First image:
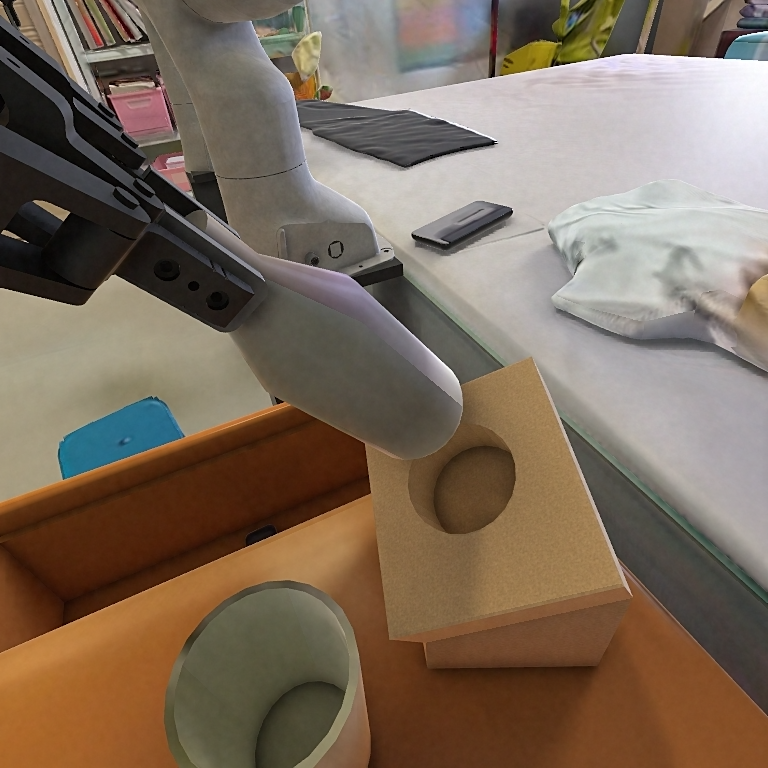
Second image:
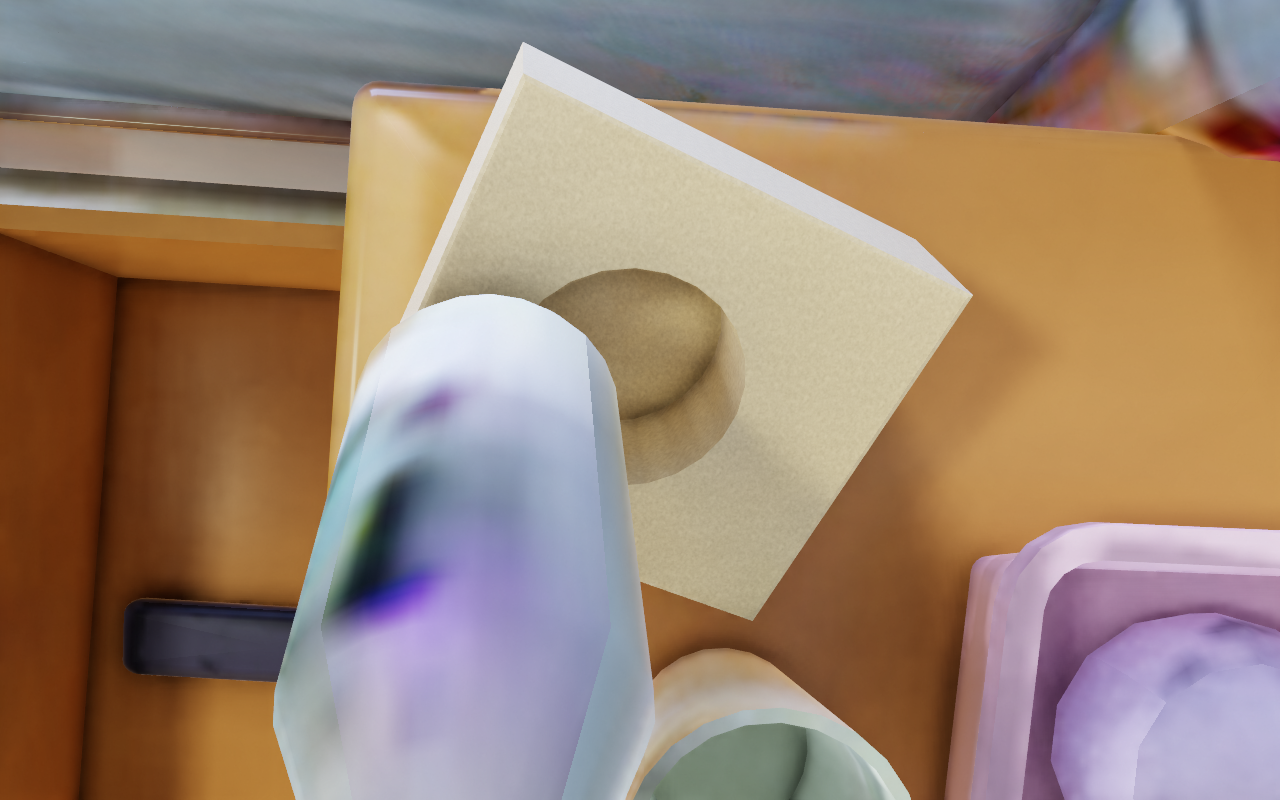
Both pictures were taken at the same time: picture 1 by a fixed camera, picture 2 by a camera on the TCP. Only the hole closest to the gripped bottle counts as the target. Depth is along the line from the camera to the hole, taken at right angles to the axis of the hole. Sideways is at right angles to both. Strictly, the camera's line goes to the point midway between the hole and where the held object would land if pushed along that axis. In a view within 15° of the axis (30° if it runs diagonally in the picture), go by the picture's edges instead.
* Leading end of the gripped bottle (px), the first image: (420, 413)
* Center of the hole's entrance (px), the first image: (458, 475)
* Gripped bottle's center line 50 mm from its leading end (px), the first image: (367, 375)
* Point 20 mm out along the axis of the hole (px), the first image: (444, 463)
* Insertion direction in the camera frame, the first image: [0.48, 0.45, 0.75]
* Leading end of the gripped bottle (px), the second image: (489, 394)
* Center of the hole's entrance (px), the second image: (626, 382)
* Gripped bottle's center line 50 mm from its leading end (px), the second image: (480, 539)
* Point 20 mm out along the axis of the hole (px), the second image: (633, 421)
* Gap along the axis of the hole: 20.0 mm
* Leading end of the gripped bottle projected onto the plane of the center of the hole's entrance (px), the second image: (492, 356)
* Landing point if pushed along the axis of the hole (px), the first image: (434, 427)
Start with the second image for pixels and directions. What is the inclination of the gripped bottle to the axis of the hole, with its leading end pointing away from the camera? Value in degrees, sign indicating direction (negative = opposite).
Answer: -5.1
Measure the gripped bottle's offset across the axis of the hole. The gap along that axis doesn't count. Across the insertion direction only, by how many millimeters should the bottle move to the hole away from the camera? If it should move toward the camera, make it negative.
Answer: +9.8 mm
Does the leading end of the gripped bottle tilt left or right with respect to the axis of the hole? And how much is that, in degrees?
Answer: Right, 1.0°
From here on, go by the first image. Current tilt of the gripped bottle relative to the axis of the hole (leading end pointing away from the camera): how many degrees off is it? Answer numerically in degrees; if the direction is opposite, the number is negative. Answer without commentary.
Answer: -1.2
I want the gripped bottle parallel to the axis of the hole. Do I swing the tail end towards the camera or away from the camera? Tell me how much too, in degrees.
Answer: Towards, 1.2°
